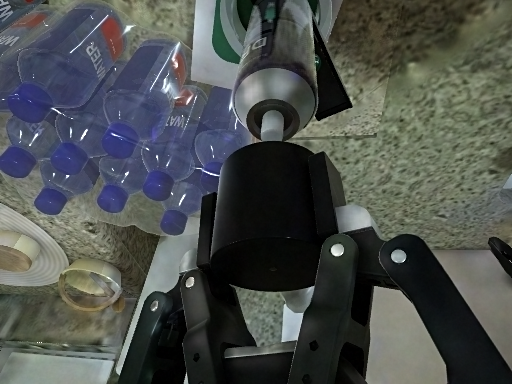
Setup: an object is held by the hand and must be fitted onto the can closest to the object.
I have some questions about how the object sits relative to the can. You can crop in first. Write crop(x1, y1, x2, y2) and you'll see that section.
crop(170, 110, 350, 290)
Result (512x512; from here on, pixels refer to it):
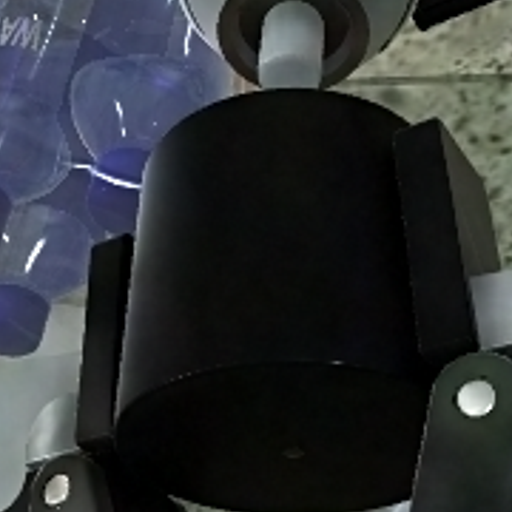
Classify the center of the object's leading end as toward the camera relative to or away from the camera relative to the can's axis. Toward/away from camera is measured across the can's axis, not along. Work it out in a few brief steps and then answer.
Leading end at x=291, y=195, can at x=288, y=80
Gap along the axis ≈ 25.3 mm
Pushed straight on, it lands at x=298, y=100
Its miss has a component of 18.9 px away from the camera
Scale that way ≈ 4.14 px/mm
Offset = 18.9 / 4.14 = 4.6 mm
=> Away
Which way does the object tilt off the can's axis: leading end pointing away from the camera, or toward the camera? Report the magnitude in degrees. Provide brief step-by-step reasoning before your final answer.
Leading end at x=291, y=195
30 mm back along its center line: x=292, y=346
If it were straight, that would be at x=281, y=337
The difference has a component of 8.8 px away from the camera
At about 3.81 px/mm, that's 8.8 / 3.81 = 2.3 mm
Its tail end leans asin(2.3 / 30) = 4° that way, so its leading end points toward the camera
=> Toward, 4 degrees
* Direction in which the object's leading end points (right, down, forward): [0.02, -0.80, 0.60]
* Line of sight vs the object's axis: 50 degrees
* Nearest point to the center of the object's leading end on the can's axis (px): x=281, y=175
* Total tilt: 6 degrees
